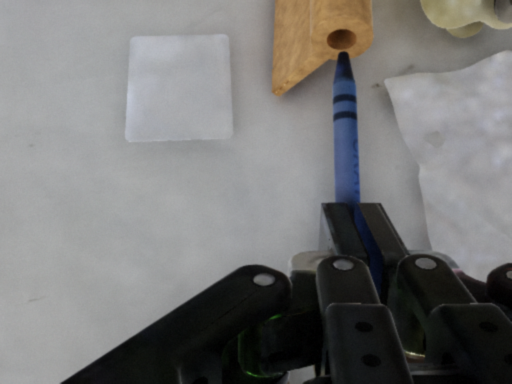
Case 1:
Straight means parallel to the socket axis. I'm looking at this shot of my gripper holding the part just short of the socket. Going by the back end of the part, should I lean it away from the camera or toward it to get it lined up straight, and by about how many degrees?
Toward the camera, 10°
